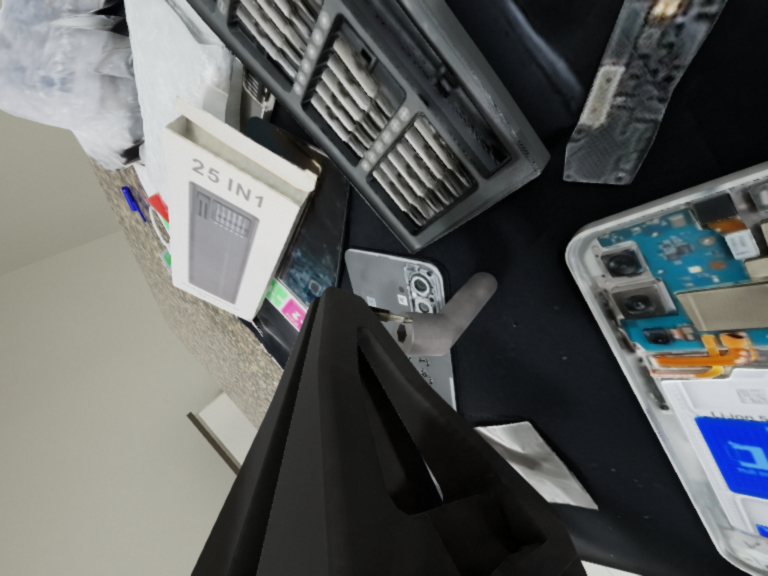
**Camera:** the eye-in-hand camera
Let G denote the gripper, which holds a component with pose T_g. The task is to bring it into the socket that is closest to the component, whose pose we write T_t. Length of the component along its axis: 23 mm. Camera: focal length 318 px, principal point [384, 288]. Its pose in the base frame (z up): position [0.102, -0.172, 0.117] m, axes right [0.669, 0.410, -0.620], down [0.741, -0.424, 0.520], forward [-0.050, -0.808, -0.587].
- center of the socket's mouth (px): [401, 333]
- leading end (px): [411, 321]
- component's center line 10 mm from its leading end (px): [385, 315]
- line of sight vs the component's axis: 64°
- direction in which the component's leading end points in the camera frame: [0.91, 0.23, 0.33]
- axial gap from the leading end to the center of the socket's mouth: 0.7 mm
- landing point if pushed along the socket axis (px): [413, 321]
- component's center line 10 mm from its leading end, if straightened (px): [385, 320]

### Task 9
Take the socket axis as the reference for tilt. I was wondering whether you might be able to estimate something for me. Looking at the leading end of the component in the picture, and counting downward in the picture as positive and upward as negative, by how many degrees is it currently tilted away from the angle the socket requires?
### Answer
+9°

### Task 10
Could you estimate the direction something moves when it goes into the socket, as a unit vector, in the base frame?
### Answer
[0.65, 0.00, -0.76]

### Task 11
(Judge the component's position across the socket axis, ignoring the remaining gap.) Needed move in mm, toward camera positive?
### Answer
-8.5 mm

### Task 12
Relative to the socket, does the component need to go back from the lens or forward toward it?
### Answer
Back from the lens, 8.5 mm.

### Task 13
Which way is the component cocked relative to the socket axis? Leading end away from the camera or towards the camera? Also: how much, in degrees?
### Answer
towards, 4°

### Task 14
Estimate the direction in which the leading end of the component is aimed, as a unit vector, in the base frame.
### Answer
[0.77, 0.01, -0.64]

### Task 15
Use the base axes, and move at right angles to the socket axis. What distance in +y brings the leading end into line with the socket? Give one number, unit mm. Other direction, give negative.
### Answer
-9.5
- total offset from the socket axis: 9.6 mm
